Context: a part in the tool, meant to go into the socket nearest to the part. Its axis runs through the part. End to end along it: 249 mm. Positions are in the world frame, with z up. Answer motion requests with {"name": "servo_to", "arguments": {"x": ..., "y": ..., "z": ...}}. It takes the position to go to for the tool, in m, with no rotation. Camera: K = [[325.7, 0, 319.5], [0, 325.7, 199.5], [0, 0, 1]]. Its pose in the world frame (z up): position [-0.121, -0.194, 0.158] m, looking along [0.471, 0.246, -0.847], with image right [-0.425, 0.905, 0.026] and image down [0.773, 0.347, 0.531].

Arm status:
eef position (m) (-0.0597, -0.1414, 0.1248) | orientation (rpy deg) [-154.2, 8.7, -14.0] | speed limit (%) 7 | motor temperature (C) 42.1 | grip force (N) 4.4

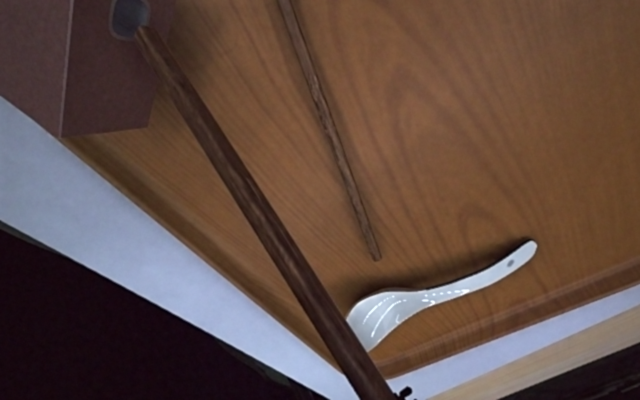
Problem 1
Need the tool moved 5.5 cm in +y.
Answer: {"name": "servo_to", "arguments": {"x": -0.0597, "y": -0.0864, "z": 0.1248}}
